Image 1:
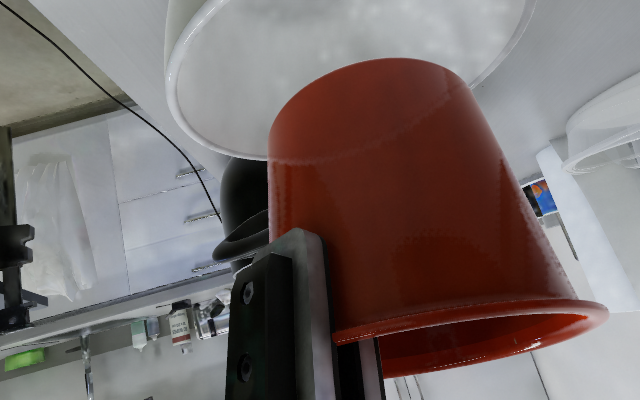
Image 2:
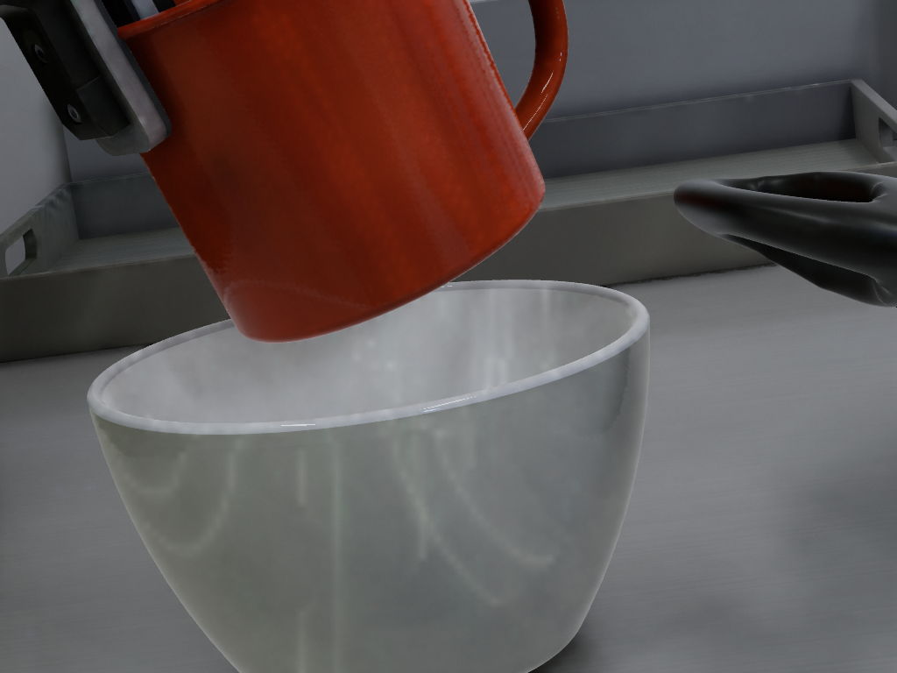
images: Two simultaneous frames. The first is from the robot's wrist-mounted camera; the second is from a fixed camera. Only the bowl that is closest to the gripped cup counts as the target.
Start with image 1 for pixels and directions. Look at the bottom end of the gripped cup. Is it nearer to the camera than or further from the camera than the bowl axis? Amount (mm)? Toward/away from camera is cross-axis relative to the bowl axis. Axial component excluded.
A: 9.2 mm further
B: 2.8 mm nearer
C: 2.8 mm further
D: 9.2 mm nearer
A
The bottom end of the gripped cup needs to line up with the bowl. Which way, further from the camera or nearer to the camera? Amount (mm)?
9.2 mm nearer
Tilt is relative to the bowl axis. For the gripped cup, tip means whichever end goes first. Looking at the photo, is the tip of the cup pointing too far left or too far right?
It's pointing too far right.
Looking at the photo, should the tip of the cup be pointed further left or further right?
It should be pointed further left.
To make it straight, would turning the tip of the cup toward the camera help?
Yes
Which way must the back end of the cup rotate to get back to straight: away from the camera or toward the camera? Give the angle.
Away from the camera, 18°
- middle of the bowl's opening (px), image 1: (352, 86)
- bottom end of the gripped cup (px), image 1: (369, 138)
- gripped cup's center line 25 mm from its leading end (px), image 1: (382, 193)
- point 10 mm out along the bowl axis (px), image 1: (359, 110)
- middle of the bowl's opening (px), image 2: (367, 345)
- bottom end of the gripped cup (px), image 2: (394, 262)
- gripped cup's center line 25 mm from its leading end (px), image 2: (348, 167)
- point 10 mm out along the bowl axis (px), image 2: (361, 303)
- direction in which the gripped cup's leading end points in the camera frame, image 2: [0.42, 0.86, 0.30]
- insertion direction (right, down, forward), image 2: [0.14, 0.97, 0.22]
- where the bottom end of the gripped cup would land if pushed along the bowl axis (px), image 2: (406, 339)
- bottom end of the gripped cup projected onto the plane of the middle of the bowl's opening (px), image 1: (356, 97)
